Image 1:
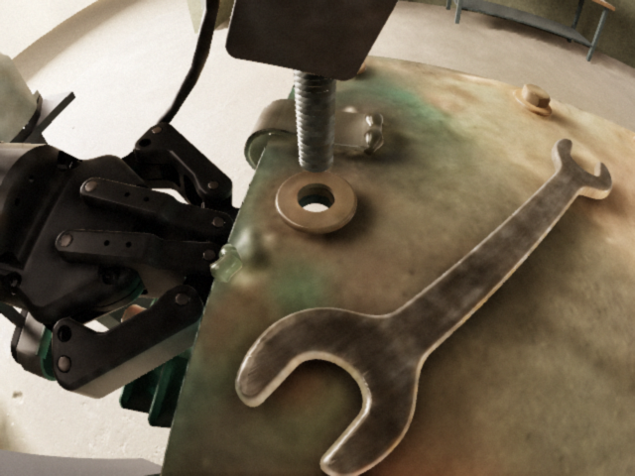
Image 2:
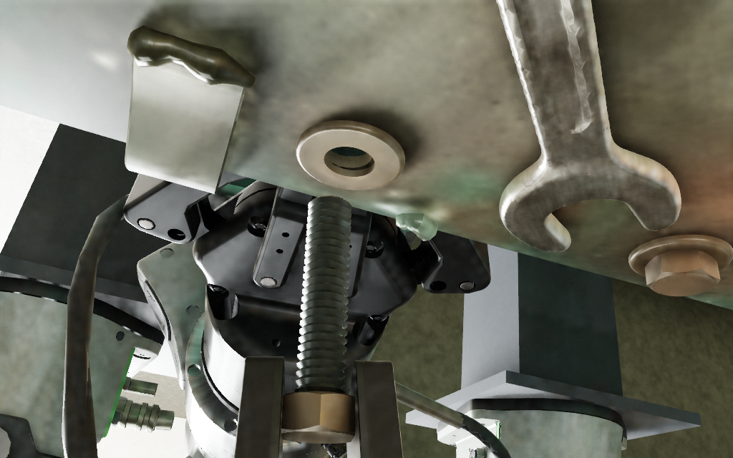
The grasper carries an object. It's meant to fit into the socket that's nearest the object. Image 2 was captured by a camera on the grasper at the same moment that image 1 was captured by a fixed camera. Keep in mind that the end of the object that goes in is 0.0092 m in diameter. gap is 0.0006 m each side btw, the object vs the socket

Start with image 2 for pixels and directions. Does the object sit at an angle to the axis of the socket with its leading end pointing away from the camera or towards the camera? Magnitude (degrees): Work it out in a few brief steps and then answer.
Leading end at (330,204)
30 mm back along its center line: (322,344)
If it were straight, that would be at (307,342)
The difference has a component of 0.8 px away from the camera
At about 1.68 px/mm, that's 0.8 / 1.68 = 0.5 mm
Its back end leans asin(0.5 / 30) = 1° that way, so its leading end points towards the camera
Answer: 1° towards

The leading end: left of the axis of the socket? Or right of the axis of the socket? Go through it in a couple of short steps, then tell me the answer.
Leading end at (330,204), socket at (349,162)
Gap along the axis ≈ 11.4 mm
Pushed straight in, it lands at (337,159)
Its miss has a component of 12.1 px left
Scale that way ≈ 4.61 px/mm
Offset = 12.1 / 4.61 = 2.6 mm
Answer: Left
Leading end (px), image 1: (316,161)
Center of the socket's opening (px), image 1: (316,197)
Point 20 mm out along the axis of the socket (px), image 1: (316,143)
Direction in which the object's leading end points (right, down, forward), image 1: [0.01, 0.48, 0.87]
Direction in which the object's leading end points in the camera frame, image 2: [0.02, -0.89, 0.46]
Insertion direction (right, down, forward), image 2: [0.11, -0.87, 0.48]
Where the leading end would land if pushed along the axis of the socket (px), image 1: (316,190)
